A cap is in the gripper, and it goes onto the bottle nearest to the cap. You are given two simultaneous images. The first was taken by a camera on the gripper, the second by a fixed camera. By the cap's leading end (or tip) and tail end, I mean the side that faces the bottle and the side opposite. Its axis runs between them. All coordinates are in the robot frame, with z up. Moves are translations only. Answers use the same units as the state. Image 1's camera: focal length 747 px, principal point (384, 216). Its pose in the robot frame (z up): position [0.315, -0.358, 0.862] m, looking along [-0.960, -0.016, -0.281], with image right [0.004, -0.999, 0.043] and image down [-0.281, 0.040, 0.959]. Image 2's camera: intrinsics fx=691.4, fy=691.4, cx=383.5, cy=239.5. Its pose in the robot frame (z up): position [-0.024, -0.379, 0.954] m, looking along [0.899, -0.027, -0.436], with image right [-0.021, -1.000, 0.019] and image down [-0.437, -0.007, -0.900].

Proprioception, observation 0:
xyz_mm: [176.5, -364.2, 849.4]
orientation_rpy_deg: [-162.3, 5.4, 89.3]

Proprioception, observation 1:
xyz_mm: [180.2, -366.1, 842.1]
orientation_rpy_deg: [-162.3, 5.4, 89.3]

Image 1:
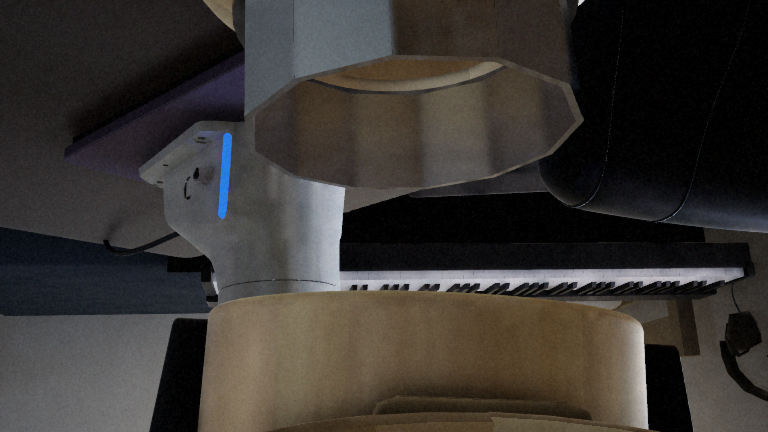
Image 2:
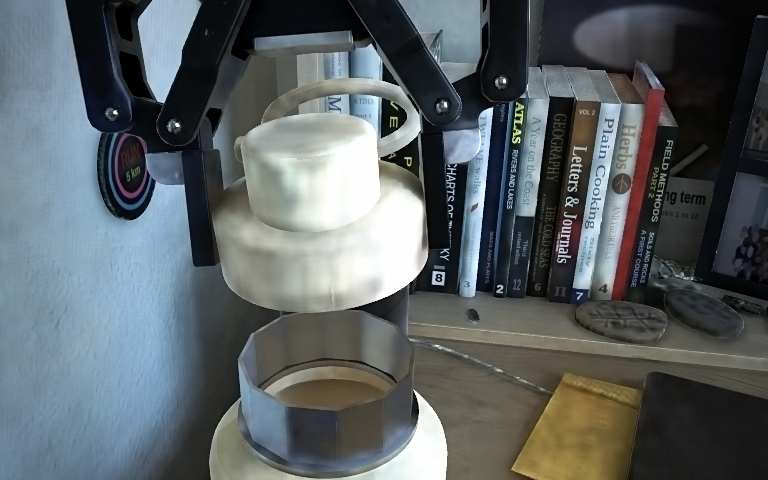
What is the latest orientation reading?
[-162.3, 5.4, 89.3]
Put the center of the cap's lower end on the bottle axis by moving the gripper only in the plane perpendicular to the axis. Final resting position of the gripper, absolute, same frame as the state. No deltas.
[174.4, -366.7, 842.1]
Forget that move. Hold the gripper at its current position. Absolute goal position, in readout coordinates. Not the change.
[180.2, -366.1, 842.1]
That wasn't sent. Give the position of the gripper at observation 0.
[176.5, -364.2, 849.4]
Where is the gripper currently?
[180.2, -366.1, 842.1]
